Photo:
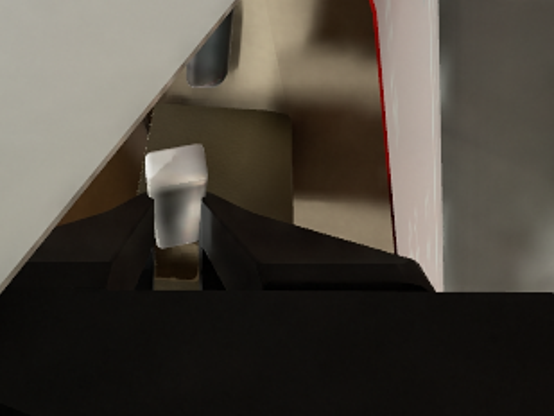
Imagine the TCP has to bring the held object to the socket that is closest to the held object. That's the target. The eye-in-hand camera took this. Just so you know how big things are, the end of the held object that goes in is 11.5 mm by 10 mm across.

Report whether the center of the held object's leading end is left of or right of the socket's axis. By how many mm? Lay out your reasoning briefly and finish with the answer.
Leading end at x=174, y=230, socket at x=174, y=260
Gap along the axis ≈ 16.9 mm
Pushed straight in, it lands at x=175, y=271
Its miss has a component of 0.8 px right
Scale that way ≈ 3.96 px/mm
Offset = 0.8 / 3.96 = 0.2 mm
Final answer: right, 0.2 mm
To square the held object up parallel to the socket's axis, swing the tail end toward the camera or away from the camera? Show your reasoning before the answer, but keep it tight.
If it were straight, the held object would be seen about 37° from end-on
It's seen about 30° from end-on
Its tail end leans 37 - 30 = 7° toward the camera, so its leading end points away from the camera
Final answer: away
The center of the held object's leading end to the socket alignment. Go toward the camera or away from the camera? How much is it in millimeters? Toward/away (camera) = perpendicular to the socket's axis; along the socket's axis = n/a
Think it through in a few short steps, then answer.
Leading end at x=174, y=230, socket at x=174, y=260
Gap along the axis ≈ 16.9 mm
Pushed straight in, it lands at x=175, y=271
Its miss has a component of 11.1 px toward the camera
Scale that way ≈ 3.36 px/mm
Offset = 11.1 / 3.36 = 3.3 mm
Final answer: away, 3.3 mm
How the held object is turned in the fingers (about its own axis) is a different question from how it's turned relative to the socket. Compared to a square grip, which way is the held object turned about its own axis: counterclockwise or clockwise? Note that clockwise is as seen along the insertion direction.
counterclockwise
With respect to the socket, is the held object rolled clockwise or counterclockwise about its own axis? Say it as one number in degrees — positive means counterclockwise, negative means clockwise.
12
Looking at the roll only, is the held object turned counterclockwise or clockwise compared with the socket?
counterclockwise
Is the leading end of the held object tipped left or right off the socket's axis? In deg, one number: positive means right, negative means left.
0
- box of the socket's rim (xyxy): [147, 241, 200, 280]
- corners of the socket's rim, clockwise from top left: x=153, y=241, x=200, y=245, x=197, y=280, x=147, y=276
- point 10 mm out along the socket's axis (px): x=174, y=237
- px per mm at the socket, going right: 3.9
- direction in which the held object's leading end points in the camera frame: [0.01, 0.62, 0.78]
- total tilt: 7 deg
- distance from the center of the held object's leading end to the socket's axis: 3.3 mm
